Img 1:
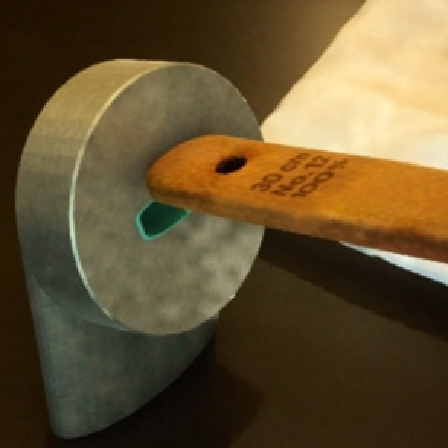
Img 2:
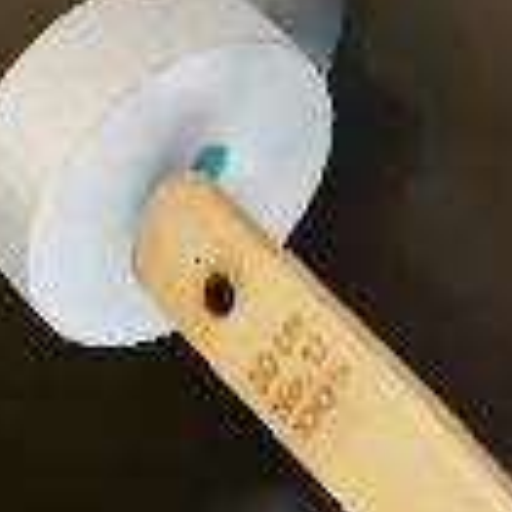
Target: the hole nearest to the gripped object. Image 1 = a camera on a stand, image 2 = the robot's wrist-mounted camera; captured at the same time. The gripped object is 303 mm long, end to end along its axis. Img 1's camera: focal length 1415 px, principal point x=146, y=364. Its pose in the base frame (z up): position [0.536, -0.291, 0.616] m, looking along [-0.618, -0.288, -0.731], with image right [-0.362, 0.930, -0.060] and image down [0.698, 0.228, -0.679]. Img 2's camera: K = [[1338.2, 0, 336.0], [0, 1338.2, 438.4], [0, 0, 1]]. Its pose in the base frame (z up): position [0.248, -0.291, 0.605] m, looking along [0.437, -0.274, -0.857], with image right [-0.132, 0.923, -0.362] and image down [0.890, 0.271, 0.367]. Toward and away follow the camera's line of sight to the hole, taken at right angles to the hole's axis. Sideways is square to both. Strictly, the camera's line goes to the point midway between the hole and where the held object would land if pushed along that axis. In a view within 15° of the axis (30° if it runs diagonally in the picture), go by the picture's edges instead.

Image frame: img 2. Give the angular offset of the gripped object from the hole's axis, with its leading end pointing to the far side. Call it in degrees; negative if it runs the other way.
-2
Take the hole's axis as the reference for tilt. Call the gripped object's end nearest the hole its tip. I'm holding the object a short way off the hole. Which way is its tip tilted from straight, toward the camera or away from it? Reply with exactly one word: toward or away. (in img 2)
toward
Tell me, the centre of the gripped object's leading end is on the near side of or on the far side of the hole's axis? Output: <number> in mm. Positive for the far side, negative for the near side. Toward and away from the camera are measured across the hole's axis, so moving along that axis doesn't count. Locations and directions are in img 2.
-8.1
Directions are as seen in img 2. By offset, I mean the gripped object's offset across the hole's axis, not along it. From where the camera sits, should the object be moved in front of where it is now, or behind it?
behind
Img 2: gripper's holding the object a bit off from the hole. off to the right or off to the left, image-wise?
to the left
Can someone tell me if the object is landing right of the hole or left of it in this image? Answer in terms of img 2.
It's landing left of it.
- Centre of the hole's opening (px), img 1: x=177, y=202
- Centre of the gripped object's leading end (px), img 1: x=170, y=166
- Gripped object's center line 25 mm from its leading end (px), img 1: x=252, y=180
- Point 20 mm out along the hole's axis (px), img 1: x=242, y=212
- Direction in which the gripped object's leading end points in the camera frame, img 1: [-0.66, -0.21, 0.72]
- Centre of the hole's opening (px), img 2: x=191, y=204
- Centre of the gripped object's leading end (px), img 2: x=156, y=212
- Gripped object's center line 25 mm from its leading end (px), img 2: x=252, y=312
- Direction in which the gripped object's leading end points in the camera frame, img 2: [-0.64, -0.67, 0.37]
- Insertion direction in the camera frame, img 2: [-0.63, -0.66, 0.40]
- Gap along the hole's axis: 2.1 mm
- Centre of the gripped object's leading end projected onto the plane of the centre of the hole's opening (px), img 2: x=148, y=204
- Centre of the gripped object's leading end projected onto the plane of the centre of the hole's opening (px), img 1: x=163, y=165
